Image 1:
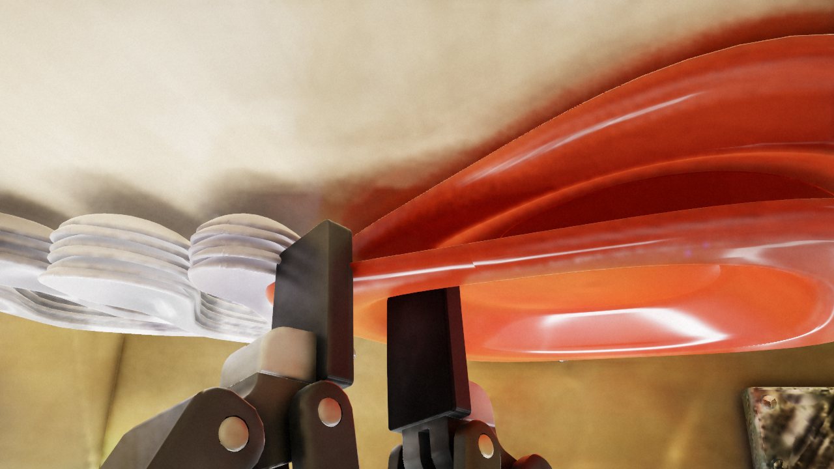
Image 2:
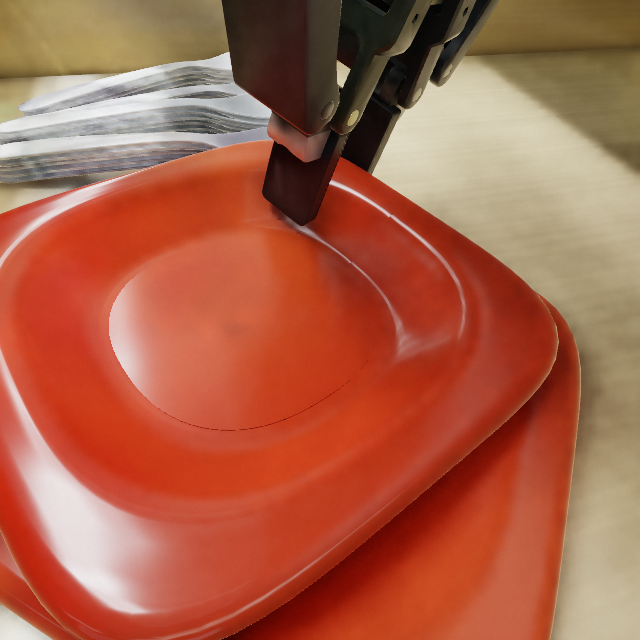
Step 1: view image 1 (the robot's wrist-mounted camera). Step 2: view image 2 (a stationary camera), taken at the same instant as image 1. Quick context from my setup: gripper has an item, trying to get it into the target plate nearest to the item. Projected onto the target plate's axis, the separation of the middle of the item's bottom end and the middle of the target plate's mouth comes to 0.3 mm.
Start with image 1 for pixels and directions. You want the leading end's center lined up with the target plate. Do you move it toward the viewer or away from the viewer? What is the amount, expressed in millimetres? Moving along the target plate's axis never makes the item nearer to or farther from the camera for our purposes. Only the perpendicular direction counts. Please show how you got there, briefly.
Image 1: leading end at (576, 277), target plate at (660, 266)
Image 2: leading end at (246, 316), target plate at (292, 366)
Let g be the gap along the axis, d the offset away from image 1's camera, and s the offset to the right in image 1
s ≈ -23.8 mm
In image 1 it looks 1.1 mm out along the axis: 0.96 g + 0.26 d + 0.02 s = 1.1
In image 2 it looks -15.0 mm across the axis (right is positive): -0.89 d + 0.45 s = -15.0
Solving: g = 0.3 mm, d = 4.8 mm
So: 4.8 mm toward
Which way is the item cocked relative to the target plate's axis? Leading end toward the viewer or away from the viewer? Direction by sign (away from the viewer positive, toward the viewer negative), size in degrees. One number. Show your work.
If it were straight, the item would be seen about 75° from end-on
It's seen about 75° from end-on
Its back end leans 75 - 75 = 0°
So: 0
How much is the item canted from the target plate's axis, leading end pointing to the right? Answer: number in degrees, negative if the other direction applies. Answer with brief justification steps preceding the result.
Leading end at (576, 277)
10 mm back along its center line: (579, 310)
If it were straight, that would be at (579, 310)
The difference has a component of 0.1 px to the left
At about 3.43 px/mm, that's 0.1 / 3.43 = 0.0 mm
Its back end leans asin(0.0 / 10) = 0° that way
So: 0
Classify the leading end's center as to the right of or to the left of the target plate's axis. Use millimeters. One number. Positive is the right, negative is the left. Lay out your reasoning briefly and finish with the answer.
Leading end at (576, 277), target plate at (660, 266)
Gap along the axis ≈ 0.3 mm
Pushed straight in, it lands at (576, 277)
Its miss has a component of 84.6 px to the left
Scale that way ≈ 3.56 px/mm
Offset = 84.6 / 3.56 = 23.8 mm
So: -23.8
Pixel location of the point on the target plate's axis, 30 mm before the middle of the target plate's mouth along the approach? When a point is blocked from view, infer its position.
(674, 374)
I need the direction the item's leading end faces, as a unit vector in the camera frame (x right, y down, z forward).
[0.02, -0.94, 0.33]
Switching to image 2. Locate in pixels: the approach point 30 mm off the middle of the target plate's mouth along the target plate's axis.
(295, 291)
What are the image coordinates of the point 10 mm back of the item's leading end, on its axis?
(244, 293)
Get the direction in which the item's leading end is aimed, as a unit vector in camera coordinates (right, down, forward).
[-0.06, 0.69, 0.72]
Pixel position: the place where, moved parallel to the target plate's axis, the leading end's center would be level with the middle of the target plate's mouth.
(246, 317)
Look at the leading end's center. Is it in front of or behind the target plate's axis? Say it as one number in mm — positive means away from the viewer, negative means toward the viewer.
20.1
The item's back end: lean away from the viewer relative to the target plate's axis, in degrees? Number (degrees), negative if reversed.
0
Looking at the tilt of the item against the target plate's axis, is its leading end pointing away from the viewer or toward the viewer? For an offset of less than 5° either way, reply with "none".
none
